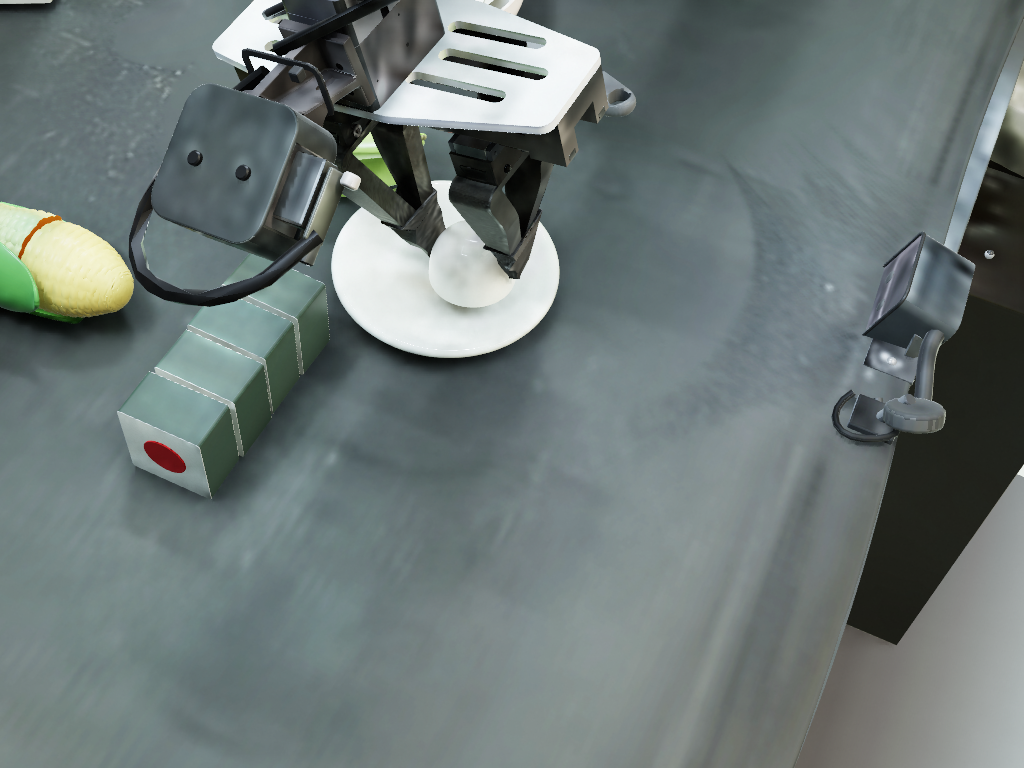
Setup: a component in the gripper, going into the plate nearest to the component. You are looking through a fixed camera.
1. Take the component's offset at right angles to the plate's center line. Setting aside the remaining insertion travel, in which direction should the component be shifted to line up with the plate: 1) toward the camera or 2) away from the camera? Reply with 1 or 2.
2

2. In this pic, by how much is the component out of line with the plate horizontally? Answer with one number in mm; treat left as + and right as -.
-11.3 mm

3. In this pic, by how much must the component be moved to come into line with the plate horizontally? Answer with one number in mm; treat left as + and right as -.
+11.3 mm
